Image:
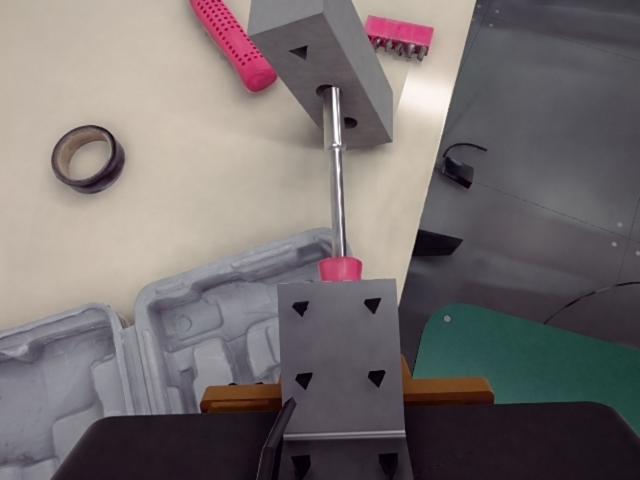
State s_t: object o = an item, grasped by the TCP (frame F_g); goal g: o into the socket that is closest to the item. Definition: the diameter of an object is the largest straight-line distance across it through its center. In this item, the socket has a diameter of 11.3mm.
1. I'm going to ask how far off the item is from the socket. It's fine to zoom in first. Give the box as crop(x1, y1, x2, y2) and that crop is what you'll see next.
crop(280, 60, 390, 170)
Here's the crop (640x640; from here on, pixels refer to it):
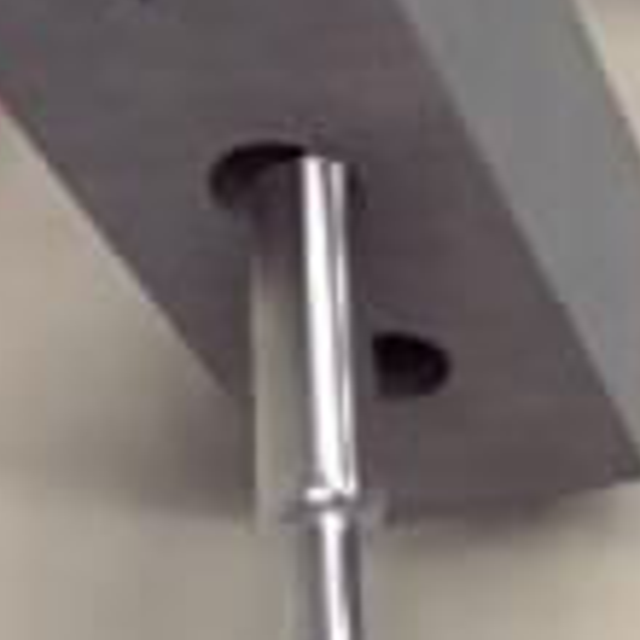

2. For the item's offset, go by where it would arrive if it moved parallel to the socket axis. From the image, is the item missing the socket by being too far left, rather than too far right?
No

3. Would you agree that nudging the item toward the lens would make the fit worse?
Yes

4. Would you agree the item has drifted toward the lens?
Yes

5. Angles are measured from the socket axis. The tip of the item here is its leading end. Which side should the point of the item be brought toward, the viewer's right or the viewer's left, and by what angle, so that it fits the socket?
The viewer's right, 5°

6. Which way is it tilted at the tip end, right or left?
left

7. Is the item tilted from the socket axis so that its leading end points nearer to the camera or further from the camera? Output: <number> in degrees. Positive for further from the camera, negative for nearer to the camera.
+1
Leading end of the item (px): (307, 193)
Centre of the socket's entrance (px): (272, 184)
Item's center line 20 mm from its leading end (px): (315, 392)
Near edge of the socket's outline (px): (274, 142)
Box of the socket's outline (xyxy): [207, 142, 336, 225]
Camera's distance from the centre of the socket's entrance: 23.8 cm
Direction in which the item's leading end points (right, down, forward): [-0.03, -0.94, 0.33]
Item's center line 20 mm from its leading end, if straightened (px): (296, 393)
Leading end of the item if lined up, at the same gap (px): (271, 205)
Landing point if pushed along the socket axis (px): (308, 172)
